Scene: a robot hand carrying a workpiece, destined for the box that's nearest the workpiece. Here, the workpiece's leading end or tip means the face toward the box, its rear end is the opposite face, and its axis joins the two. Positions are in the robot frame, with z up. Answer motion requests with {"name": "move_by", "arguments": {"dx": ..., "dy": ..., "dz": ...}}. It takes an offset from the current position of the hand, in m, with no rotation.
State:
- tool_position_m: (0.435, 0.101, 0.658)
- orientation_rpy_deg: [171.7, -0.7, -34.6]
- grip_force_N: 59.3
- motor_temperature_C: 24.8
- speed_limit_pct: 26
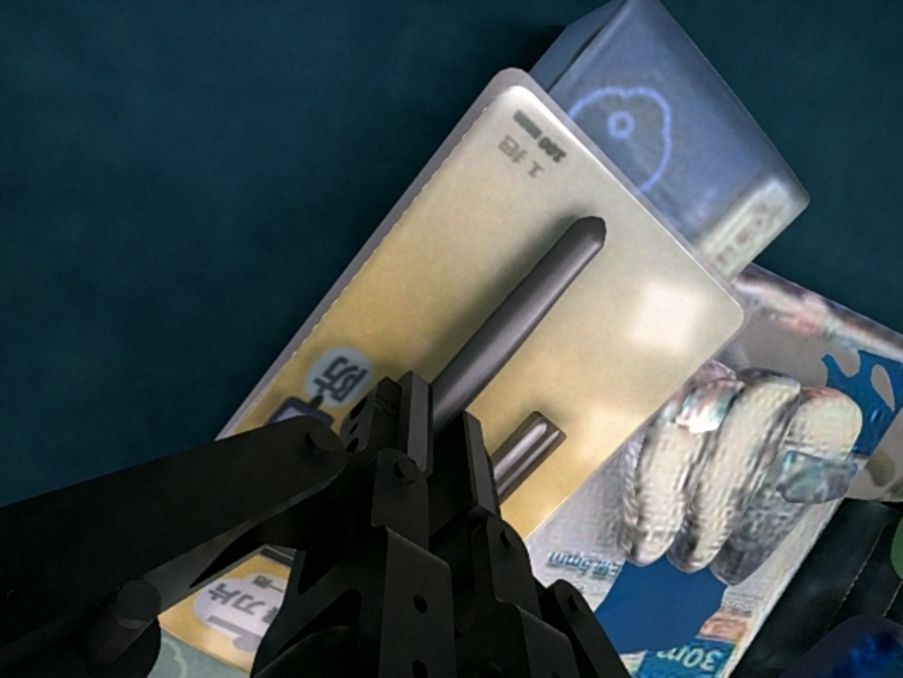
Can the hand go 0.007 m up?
{"name": "move_by", "arguments": {"dx": 0.000, "dy": 0.000, "dz": 0.007}}
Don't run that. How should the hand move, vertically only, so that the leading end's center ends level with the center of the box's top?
{"name": "move_by", "arguments": {"dx": 0.000, "dy": 0.000, "dz": -0.003}}
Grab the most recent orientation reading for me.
[171.7, -0.7, -34.6]
